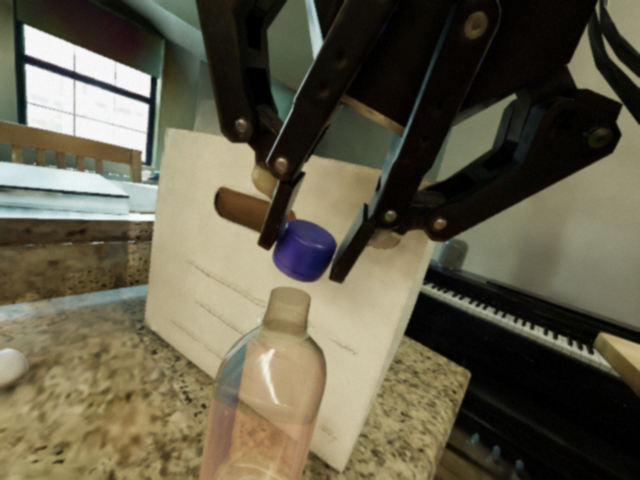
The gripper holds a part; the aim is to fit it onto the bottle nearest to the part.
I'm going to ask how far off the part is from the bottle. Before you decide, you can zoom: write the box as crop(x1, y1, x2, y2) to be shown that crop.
crop(250, 190, 400, 340)
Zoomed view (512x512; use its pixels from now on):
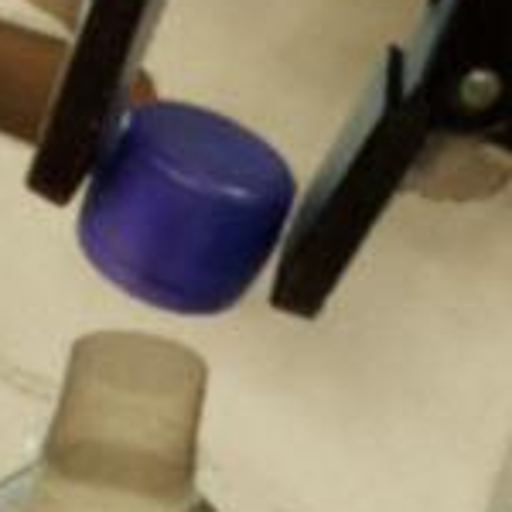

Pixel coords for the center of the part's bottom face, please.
[161, 255]

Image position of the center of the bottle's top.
[140, 359]

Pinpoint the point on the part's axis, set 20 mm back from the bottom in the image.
[211, 154]

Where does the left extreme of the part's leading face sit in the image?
[74, 220]

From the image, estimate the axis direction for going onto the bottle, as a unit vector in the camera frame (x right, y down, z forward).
[-0.21, 0.95, 0.22]

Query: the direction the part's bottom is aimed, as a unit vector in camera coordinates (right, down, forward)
[-0.42, 0.82, 0.39]

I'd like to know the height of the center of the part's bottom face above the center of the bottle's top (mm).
18.4 mm

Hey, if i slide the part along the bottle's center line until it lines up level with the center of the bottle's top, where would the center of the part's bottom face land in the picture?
[139, 358]

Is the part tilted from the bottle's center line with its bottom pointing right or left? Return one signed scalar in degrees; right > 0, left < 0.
-13

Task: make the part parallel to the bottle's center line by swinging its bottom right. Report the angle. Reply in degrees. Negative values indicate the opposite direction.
13

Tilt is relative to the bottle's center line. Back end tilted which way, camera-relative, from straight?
Toward the camera.

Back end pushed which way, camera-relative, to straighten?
Away from the camera.

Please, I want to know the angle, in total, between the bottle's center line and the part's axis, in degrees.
18°
